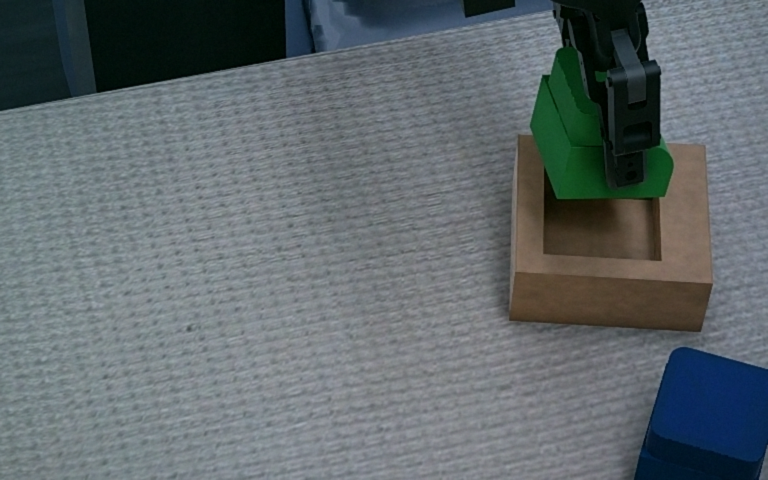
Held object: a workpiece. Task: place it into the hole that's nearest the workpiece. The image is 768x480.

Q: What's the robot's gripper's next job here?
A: Tilt the workpiece's top 5° to the left and 11° nearer to the camera, pivoting on its leading end. Twist it 13° clockwise, as seen from its top. Shift the workpiece 7.8 mm to the right and 5.9 mm nearer to the camera. Then slide it straight in.

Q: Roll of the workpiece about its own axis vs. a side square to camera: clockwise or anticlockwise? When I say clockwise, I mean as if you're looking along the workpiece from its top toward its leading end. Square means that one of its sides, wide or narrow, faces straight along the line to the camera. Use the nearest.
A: anticlockwise

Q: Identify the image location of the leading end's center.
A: [596, 160]

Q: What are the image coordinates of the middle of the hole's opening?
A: [601, 211]

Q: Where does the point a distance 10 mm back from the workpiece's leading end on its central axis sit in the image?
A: [600, 147]

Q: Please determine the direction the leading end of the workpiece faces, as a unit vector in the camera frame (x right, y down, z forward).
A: [-0.14, 0.73, 0.66]

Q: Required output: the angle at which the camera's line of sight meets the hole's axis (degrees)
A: 39°

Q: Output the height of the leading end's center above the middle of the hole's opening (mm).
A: 36.0 mm

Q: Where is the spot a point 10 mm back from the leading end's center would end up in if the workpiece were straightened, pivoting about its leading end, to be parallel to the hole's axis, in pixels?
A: [598, 149]

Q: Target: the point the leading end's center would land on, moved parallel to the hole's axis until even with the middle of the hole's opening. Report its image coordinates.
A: [589, 201]
